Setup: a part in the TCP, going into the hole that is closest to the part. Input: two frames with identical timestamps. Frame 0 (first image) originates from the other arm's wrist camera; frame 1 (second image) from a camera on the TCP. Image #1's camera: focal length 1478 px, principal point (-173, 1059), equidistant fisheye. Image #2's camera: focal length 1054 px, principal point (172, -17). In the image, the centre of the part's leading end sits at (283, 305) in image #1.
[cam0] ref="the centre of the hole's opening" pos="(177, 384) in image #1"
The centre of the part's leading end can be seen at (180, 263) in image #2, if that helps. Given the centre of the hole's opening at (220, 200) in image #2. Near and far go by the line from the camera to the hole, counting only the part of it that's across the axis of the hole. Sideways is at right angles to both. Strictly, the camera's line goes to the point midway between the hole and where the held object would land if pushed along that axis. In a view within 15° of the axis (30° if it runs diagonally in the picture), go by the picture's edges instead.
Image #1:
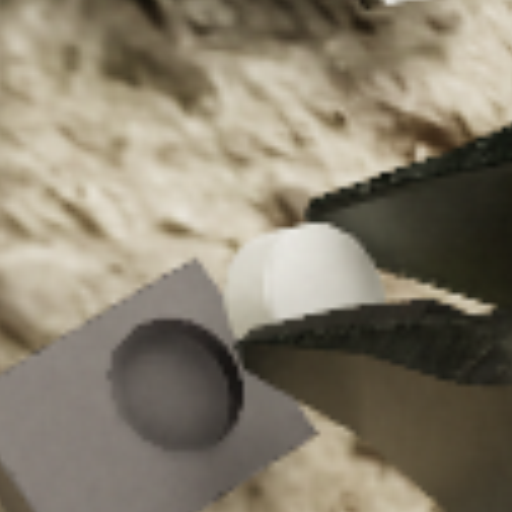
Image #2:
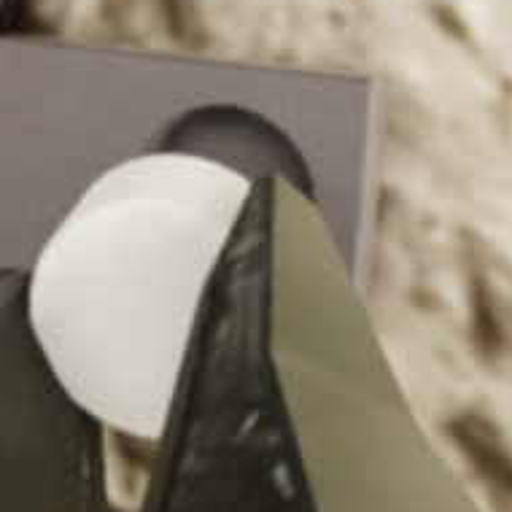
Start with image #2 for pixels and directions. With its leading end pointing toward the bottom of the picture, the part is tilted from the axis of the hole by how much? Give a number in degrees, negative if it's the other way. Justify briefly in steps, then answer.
Leading end at (180, 263)
10 mm back along its center line: (162, 303)
If it were straight, that would be at (153, 281)
The difference has a component of 23.4 px toward the bottom of the picture
At about 8.77 px/mm, that's 23.4 / 8.77 = 2.7 mm
Its rear end leans asin(2.7 / 10) = 16° that way, so its leading end points toward the top of the picture
Answer: -16
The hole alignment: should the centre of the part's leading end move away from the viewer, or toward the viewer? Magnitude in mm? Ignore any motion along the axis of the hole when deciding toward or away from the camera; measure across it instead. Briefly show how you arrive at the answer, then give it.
Image #2: leading end at (180, 263), hole at (220, 200)
Image #1: leading end at (283, 305), hole at (177, 384)
Let g be the gap along the axis, d the offset away from image #2's camera, and s the offset downward in image #2
s ≈ 5.0 mm
In image #2 it looks 8.1 mm out along the axis: 0.33 g + 0.94 d - 0.04 s = 8.1
In image #1 it looks 27.8 mm out along the axis: 0.41 g - 0.77 d + 0.49 s = 27.8
Solving: g = 47.3 mm, d = -7.8 mm
Answer: 7.8 mm away
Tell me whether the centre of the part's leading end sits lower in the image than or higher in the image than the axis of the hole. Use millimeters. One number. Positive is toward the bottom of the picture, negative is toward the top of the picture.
5.0
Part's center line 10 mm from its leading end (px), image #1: (313, 299)
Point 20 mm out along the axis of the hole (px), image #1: (206, 362)
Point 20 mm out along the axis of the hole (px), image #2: (182, 220)
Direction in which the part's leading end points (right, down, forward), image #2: [0.22, -0.21, 0.95]
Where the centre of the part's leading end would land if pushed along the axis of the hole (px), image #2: (272, 204)
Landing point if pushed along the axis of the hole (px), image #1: (205, 363)
